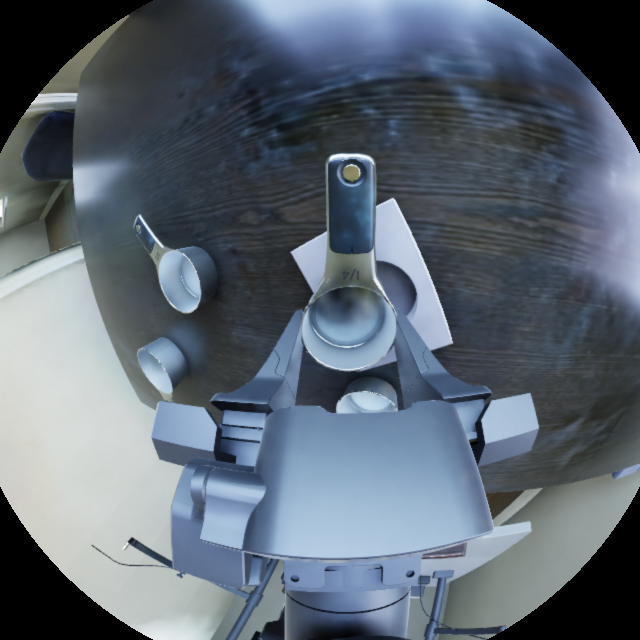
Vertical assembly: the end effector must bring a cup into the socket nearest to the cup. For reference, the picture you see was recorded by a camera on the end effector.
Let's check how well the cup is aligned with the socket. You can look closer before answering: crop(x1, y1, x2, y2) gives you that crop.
crop(250, 200, 440, 390)
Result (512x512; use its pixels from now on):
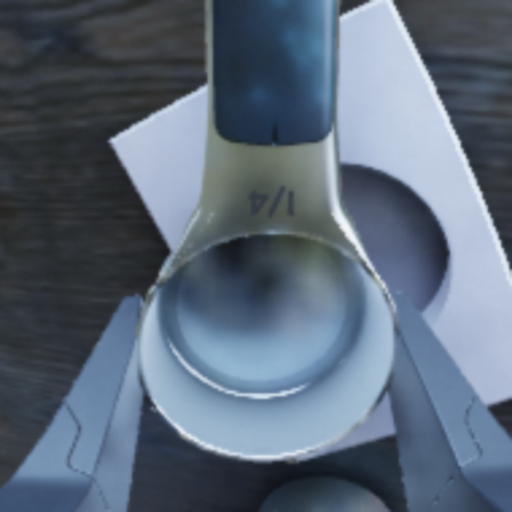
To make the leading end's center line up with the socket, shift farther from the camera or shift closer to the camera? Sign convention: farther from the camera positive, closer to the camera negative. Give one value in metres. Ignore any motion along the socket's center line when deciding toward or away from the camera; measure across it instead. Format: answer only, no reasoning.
-0.0123
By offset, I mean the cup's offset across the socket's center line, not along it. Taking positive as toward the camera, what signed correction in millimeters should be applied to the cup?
+12.3 mm
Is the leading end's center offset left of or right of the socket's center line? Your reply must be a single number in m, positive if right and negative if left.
-0.0156
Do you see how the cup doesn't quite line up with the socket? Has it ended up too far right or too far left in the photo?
It's ended up too far left.
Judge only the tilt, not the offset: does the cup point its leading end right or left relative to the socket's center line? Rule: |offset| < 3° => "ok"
left
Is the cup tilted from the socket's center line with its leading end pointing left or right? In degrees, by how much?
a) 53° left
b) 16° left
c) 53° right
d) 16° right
b
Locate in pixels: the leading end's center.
(261, 306)
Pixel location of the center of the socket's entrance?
(342, 270)
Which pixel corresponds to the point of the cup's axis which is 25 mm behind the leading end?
(268, 354)
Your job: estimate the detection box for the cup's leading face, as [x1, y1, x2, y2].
[155, 204, 365, 395]
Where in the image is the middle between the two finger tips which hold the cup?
(255, 306)
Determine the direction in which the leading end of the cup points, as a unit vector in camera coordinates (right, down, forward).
[0.04, -0.45, 0.89]
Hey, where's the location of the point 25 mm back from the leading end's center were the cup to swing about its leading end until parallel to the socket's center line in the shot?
(236, 352)
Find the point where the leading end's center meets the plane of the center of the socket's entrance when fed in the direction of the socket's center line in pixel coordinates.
(273, 285)
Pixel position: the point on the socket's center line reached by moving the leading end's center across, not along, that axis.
(336, 290)
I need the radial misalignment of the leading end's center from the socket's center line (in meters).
0.0199 m
